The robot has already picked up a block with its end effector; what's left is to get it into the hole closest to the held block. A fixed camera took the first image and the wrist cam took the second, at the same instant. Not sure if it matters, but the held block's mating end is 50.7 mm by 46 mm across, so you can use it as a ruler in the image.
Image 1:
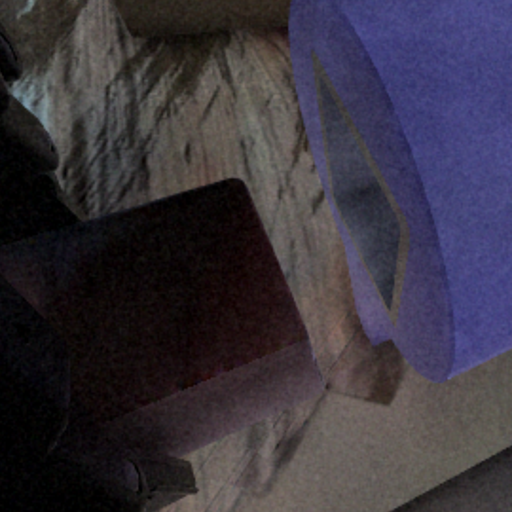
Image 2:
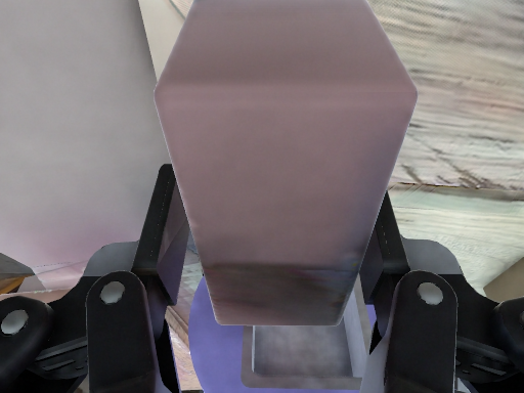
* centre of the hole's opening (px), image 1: (358, 207)
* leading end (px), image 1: (290, 294)
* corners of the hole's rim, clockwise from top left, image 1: (318, 70), (401, 224), (390, 314), (333, 197)
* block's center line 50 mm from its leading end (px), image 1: (83, 372)
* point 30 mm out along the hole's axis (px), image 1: (251, 244)
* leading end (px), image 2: (276, 268)
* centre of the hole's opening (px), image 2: (305, 313)
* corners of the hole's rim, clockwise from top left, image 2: (254, 263), (349, 264), (370, 377), (251, 375)
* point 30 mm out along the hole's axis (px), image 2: (312, 279)
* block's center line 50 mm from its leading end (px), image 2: (280, 182)
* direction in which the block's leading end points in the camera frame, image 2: [0.01, 0.68, 0.73]
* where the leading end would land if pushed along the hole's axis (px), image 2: (275, 297)
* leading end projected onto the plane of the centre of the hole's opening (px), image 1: (378, 261)
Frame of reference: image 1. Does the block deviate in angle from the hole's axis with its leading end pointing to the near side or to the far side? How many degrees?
far side, 0.5°
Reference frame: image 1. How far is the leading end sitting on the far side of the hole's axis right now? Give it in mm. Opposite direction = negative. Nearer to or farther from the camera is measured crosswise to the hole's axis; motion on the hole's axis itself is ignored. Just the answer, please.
0.1
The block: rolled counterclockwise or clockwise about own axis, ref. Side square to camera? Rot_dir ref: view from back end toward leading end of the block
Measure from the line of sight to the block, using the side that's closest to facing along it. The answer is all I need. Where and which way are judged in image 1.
counterclockwise
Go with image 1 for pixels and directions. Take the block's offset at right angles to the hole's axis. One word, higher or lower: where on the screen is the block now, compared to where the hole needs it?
lower
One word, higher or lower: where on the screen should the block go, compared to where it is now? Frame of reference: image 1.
higher
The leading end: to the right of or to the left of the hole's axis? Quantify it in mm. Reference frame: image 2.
left, 14.9 mm
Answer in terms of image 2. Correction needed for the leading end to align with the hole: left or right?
right
